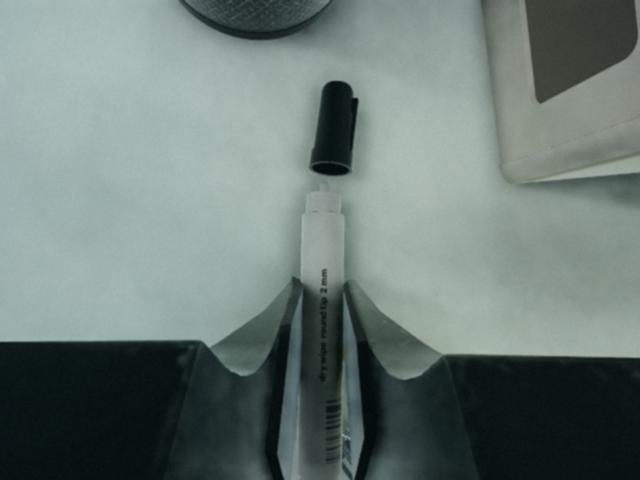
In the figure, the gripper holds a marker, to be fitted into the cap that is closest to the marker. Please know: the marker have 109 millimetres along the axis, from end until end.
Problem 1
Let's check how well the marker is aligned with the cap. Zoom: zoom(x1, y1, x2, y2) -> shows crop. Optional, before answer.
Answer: zoom(220, 150, 410, 340)
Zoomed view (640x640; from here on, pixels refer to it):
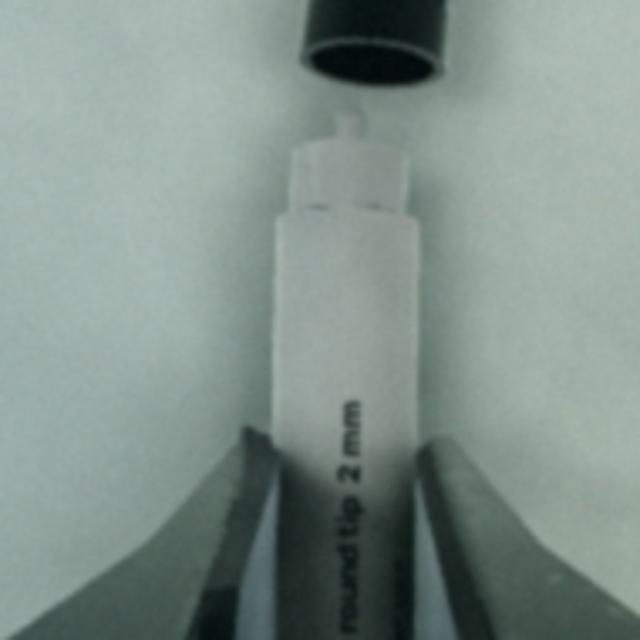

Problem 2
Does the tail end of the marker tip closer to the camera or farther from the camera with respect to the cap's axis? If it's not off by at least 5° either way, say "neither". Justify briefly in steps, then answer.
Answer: If it were straight, the marker would be seen about 73° from end-on
It's seen about 73° from end-on
Its tail end leans 73 - 73 = 0°
=> neither

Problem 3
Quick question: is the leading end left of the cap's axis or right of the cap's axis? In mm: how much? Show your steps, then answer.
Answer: Leading end at [352, 108], cap at [372, 64]
Gap along the axis ≈ 5.2 mm
Pushed straight in, it lands at [356, 63]
Its miss has a component of 15.6 px left
Scale that way ≈ 8.9 px/mm
Offset = 15.6 / 8.9 = 1.8 mm
=> Left, 1.8 mm

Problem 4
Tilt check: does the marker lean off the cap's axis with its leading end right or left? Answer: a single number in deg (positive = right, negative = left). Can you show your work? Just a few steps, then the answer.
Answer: Leading end at [352, 108]
50 mm back along its center line: [345, 564]
If it were straight, that would be at [310, 561]
The difference has a component of 34.7 px right
At about 9.43 px/mm, that's 34.7 / 9.43 = 3.7 mm
Its tail end leans asin(3.7 / 50) = 4° that way, so its leading end points left
=> -4
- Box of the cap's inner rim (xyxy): [310, 42, 434, 85]
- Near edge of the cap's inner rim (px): [374, 43]
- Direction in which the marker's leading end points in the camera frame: [0.02, -0.99, 0.16]
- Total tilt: 4°
